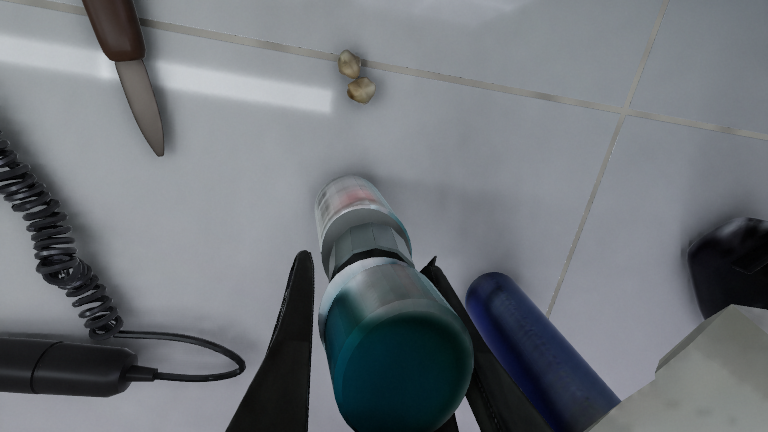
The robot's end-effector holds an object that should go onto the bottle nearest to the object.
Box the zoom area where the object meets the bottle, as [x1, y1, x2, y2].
[250, 162, 520, 432]
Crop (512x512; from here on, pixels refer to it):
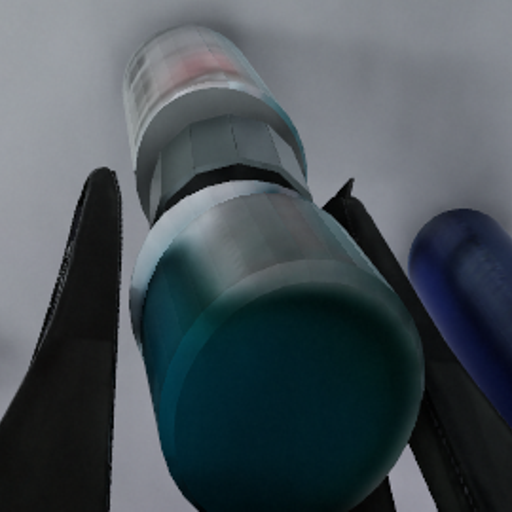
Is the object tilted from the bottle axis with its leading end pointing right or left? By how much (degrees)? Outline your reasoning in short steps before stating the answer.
Leading end at [243, 307]
20 mm back along its center line: [276, 400]
If it were straight, that would be at [260, 408]
The difference has a component of 16.3 px right
At about 7.89 px/mm, that's 16.3 / 7.89 = 2.1 mm
Its tail end leans asin(2.1 / 20) = 6° that way, so its leading end points left
Final answer: 6° left
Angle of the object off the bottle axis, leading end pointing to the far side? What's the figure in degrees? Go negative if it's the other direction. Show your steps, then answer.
If it were straight, the object would be seen about 38° from end-on
It's seen about 37° from end-on
Its tail end leans 38 - 37 = 1° to the near side, so its leading end points to the far side
Final answer: 1
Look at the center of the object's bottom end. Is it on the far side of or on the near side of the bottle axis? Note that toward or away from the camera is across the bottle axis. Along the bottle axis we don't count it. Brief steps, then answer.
Leading end at [243, 307], bottle at [235, 234]
Gap along the axis ≈ 19.5 mm
Pushed straight on, it lands at [231, 239]
Its miss has a component of 4.1 px to the far side
Scale that way ≈ 4.72 px/mm
Offset = 4.1 / 4.72 = 0.9 mm
Final answer: Far side
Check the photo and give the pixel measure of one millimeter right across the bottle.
5.5
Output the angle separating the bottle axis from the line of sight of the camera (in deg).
32
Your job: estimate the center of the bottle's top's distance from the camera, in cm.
12.4 cm
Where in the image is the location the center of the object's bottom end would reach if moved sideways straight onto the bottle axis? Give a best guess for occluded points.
[248, 302]
